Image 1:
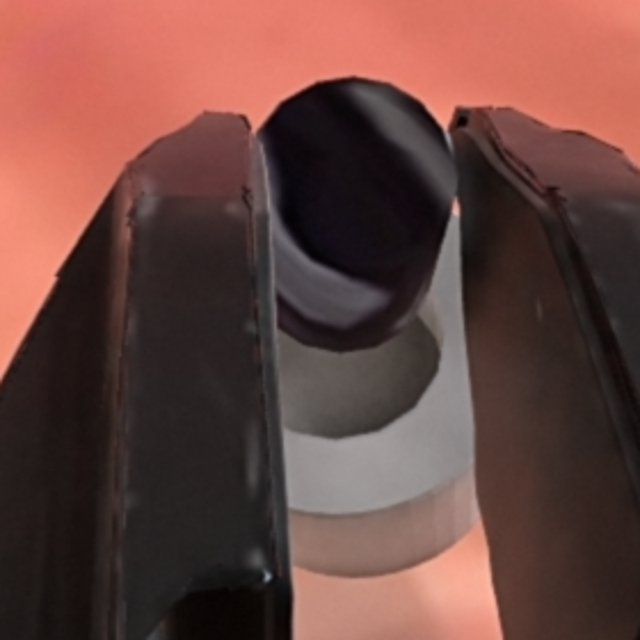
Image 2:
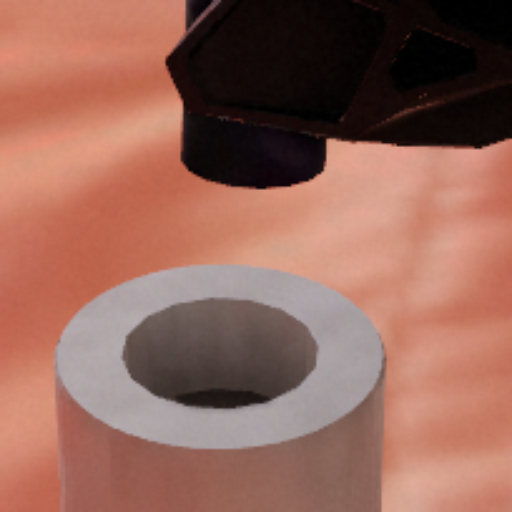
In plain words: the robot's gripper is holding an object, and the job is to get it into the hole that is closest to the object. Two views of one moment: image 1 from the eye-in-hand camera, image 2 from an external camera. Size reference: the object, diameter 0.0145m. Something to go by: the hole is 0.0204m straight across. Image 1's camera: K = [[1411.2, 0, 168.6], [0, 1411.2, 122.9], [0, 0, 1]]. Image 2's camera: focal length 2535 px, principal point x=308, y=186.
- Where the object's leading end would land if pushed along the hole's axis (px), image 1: x=356, y=363
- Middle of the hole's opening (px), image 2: x=220, y=351
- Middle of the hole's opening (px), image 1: x=334, y=333
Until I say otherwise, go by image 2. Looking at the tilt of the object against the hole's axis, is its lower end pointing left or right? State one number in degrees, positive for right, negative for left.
-2
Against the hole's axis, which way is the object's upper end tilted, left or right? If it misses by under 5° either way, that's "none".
none
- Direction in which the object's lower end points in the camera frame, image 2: [-0.05, 0.92, 0.40]
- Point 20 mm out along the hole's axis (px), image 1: x=315, y=246
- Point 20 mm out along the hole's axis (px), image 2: x=219, y=187
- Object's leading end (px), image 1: x=339, y=266
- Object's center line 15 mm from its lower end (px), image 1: x=351, y=181
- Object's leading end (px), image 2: x=253, y=159
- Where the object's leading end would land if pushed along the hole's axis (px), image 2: x=253, y=345
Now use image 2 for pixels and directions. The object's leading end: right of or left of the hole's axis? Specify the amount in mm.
Right, 3.5 mm
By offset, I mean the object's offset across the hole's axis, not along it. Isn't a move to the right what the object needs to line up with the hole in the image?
No
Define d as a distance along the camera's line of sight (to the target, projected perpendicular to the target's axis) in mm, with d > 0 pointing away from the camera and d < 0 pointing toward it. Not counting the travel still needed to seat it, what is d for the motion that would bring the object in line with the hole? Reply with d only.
-1.1
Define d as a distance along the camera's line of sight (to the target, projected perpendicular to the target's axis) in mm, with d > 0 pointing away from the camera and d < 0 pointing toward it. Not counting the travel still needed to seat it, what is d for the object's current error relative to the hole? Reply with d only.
1.1
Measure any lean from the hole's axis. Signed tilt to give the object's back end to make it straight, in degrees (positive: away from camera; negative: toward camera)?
-7°
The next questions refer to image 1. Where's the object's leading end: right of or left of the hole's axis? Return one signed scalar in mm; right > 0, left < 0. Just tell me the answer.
1.5
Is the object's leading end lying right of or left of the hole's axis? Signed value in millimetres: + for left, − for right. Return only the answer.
-1.5
